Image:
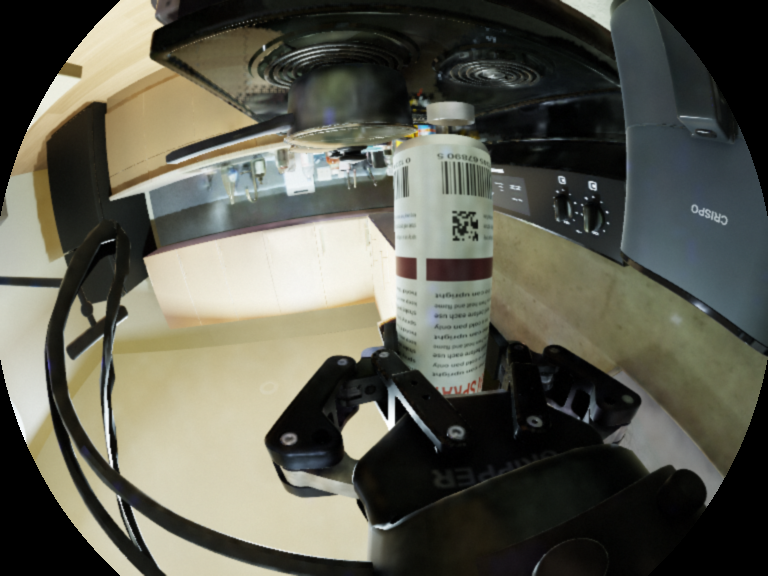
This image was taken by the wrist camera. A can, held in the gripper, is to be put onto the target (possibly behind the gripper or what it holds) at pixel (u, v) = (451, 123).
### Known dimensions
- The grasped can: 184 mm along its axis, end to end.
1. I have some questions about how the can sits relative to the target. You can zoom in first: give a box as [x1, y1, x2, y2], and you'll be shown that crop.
[300, 80, 570, 350]
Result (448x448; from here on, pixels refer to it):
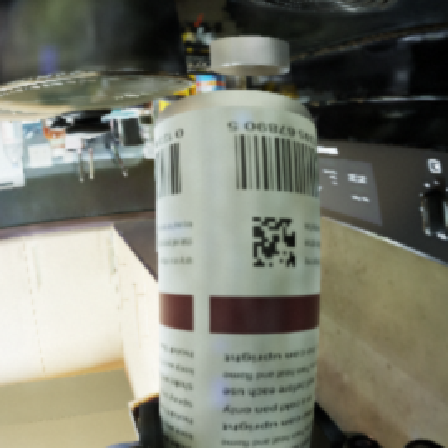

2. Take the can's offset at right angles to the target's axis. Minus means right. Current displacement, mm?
6 mm

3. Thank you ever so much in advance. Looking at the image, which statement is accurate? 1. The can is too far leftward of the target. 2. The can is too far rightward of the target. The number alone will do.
1

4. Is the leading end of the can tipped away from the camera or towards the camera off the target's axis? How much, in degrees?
away, 15°

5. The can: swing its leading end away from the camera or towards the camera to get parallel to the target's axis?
towards

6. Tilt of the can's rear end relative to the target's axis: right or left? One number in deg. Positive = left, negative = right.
-1

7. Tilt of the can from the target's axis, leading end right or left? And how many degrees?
left, 1°

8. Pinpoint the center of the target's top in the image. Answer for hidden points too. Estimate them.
(250, 71)

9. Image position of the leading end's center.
(234, 115)

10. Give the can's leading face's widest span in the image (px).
152 px

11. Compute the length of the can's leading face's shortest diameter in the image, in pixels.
47 px

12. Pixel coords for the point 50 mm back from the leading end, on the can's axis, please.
(239, 263)

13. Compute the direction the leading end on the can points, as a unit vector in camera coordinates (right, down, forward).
[-0.02, -0.98, -0.19]

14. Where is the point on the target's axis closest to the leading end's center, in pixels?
(252, 115)

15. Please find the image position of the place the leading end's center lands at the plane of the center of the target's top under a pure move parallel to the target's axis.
(232, 71)
